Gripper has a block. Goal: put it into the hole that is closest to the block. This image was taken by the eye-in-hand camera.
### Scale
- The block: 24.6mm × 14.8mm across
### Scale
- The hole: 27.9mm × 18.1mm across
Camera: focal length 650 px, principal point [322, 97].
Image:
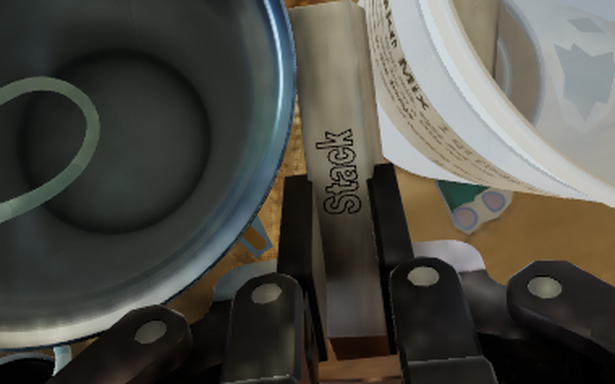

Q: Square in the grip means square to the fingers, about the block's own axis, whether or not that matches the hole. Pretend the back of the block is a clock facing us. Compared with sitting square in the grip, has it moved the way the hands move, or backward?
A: It has moved the way the hands move, 9°.
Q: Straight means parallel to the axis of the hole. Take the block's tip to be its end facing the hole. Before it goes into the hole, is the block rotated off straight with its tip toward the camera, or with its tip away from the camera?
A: It's rotated with its tip away from the camera.
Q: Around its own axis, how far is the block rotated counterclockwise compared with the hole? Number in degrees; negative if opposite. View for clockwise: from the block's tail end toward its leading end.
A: -17
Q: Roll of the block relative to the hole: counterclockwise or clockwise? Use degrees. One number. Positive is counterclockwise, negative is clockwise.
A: -17
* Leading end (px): [366, 316]
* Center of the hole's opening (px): [369, 343]
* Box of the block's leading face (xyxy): [327, 296, 400, 338]
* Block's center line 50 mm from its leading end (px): [341, 112]
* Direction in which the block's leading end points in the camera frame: [0.12, 0.99, 0.03]
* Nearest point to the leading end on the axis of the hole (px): [366, 316]
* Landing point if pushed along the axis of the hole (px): [368, 343]
